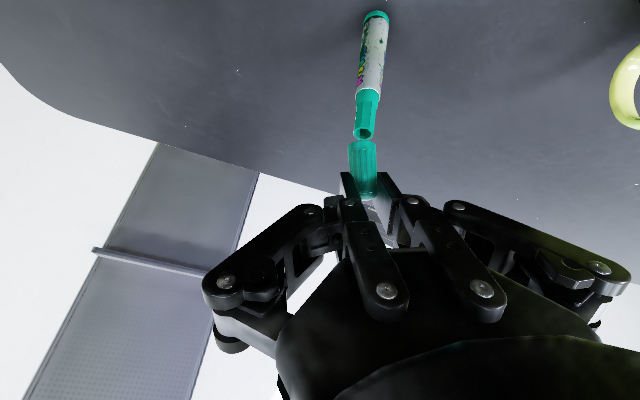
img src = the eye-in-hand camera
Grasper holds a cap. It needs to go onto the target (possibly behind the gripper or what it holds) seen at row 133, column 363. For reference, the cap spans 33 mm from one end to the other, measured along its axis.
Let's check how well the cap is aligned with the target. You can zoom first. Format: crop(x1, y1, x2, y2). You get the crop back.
crop(300, 110, 400, 210)
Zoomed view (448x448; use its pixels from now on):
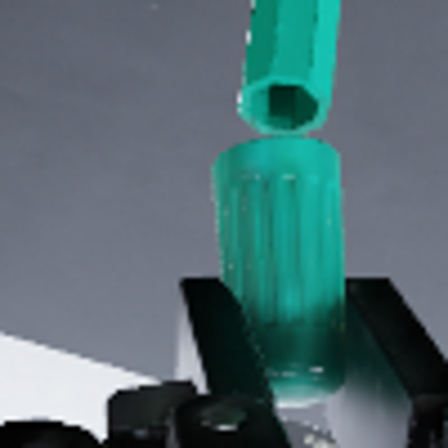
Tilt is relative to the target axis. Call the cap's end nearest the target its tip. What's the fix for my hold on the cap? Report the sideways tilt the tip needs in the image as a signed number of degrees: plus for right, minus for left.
9°
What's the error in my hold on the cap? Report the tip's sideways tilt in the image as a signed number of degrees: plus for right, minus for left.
-9°
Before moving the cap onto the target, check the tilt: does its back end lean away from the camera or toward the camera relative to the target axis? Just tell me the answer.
away
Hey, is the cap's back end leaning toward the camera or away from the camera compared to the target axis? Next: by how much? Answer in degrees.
away, 12 deg
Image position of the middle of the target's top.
(283, 107)
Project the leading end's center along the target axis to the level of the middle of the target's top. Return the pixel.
(280, 111)
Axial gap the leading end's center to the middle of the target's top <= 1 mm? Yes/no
no
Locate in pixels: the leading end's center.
(274, 163)
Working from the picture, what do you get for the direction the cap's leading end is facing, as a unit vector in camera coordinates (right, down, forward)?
[-0.02, -0.97, 0.25]
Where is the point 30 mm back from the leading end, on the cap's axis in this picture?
(288, 375)
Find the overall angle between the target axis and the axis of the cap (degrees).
16 deg
